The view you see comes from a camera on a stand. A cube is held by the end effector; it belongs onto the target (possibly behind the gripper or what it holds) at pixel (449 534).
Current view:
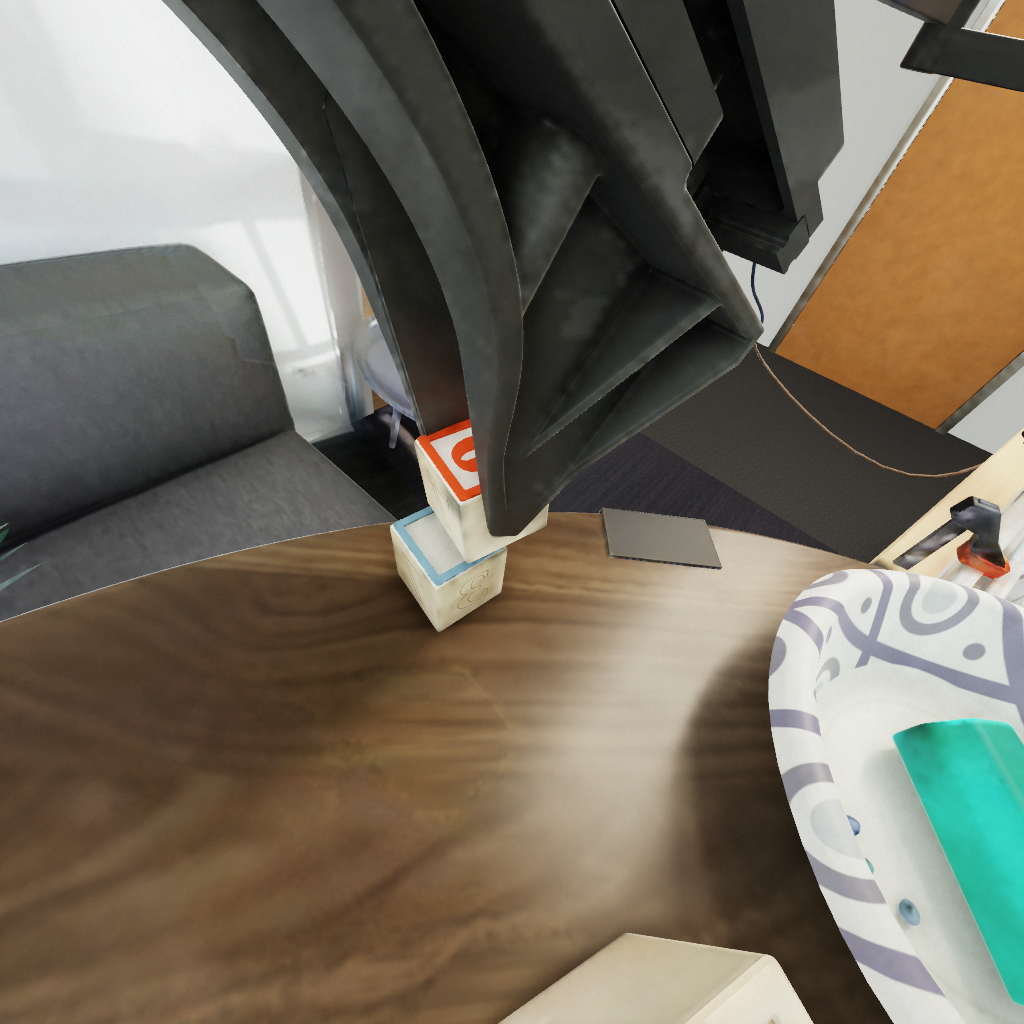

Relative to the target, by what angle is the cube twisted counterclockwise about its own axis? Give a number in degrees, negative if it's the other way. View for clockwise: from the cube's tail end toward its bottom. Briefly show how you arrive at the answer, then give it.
Across its bottom, its midline runs from (446, 532) to (523, 497)
Matched to the target, that would run from (448, 535) to (521, 494)
So it's rolled about 6° clockwise
Final answer: -6
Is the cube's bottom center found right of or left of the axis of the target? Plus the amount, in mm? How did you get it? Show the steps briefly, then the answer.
Bottom at (486, 514), target at (449, 534)
Gap along the axis ≈ 4.1 mm
Pushed straight on, it lands at (485, 522)
Its miss has a component of 34.5 px right
Scale that way ≈ 2.98 px/mm
Offset = 34.5 / 2.98 = 11.6 mm
Final answer: Right, 11.6 mm
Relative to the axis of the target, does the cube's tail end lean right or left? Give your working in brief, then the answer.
Bottom at (486, 514)
10 mm back along its center line: (486, 494)
If it were straight, that would be at (489, 494)
The difference has a component of 3.3 px left
At about 3.13 px/mm, that's 3.3 / 3.13 = 1.1 mm
Its tail end leans asin(1.1 / 10) = 6° that way, so its bottom points right
Final answer: Left
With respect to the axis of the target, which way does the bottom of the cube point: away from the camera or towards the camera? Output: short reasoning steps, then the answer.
If it were straight, the cube would be seen about 41° from end-on
It's seen about 39° from end-on
Its tail end leans 41 - 39 = 2° towards the camera, so its bottom points away from the camera
Final answer: Away
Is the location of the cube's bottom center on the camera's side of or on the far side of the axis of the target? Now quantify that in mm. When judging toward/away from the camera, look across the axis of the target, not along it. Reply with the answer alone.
Far side, 7.1 mm
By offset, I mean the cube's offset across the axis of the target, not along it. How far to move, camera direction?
7.1 mm toward the camera.
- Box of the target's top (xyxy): [389, 491, 508, 585]
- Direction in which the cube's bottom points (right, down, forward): [-0.04, 0.64, 0.77]
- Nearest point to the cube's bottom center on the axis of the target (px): (449, 526)
